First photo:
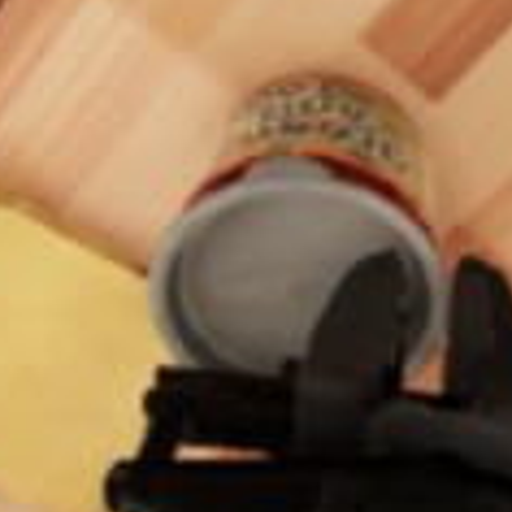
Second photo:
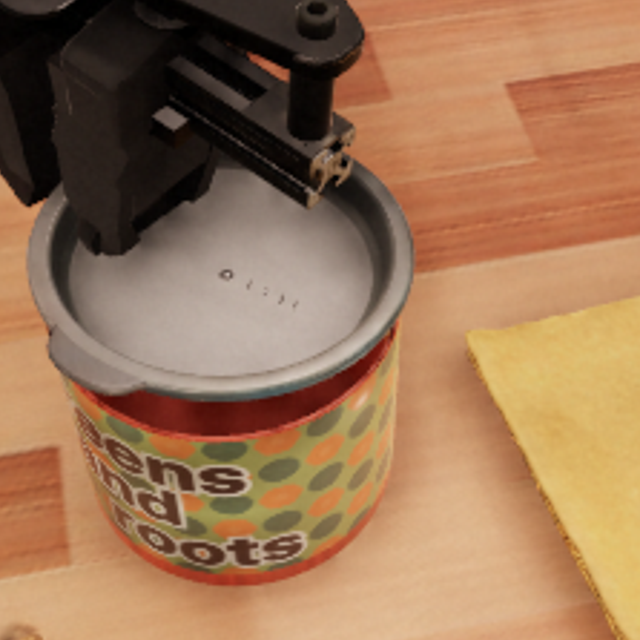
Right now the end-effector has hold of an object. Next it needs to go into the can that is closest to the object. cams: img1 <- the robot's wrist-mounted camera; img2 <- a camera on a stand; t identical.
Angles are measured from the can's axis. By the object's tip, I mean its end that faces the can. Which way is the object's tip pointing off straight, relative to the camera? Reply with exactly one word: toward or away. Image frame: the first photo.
toward

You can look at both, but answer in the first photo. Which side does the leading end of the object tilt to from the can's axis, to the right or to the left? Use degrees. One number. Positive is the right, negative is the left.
-1

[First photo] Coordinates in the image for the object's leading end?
(300, 288)

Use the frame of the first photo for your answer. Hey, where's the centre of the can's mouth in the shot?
(303, 274)

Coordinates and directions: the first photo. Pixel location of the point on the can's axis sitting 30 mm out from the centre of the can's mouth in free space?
(290, 354)

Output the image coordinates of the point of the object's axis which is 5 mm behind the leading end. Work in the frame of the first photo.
(298, 302)

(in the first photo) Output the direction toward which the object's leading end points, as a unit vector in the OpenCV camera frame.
[0.03, -0.48, 0.87]

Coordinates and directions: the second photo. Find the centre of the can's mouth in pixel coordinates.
(224, 292)

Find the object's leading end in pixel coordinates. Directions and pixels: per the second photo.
(223, 271)

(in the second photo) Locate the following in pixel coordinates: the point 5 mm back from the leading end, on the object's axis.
(222, 251)

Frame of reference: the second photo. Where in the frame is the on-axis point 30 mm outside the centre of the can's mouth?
(211, 172)

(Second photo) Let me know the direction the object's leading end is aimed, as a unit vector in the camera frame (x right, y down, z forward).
[-0.04, 0.65, 0.76]

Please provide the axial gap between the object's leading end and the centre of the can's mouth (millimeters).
5.5

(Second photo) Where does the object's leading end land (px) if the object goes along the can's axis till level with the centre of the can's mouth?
(225, 291)

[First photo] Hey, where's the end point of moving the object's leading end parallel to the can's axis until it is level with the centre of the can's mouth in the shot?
(302, 275)
